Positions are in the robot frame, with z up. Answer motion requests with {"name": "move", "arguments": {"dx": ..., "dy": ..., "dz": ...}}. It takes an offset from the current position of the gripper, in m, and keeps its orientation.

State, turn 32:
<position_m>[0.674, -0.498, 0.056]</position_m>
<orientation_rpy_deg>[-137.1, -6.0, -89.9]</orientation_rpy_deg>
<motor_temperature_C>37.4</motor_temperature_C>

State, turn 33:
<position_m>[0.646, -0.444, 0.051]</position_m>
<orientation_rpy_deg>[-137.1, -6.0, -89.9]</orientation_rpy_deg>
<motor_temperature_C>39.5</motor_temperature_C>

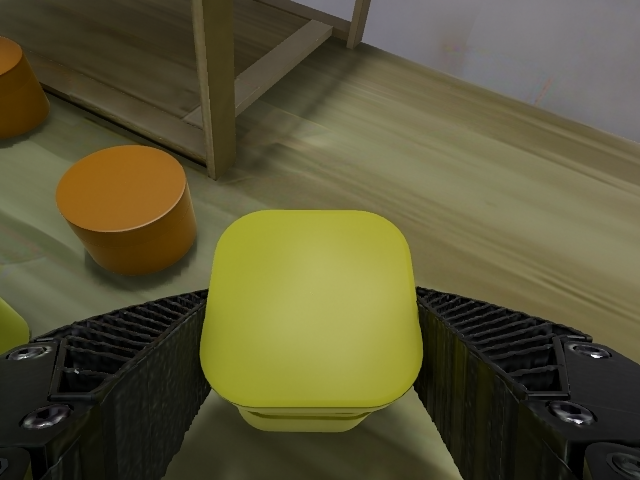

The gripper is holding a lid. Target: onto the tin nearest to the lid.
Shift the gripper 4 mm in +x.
{"name": "move", "arguments": {"dx": 0.004, "dy": 0.000, "dz": 0.000}}
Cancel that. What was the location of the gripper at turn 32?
[0.674, -0.498, 0.056]
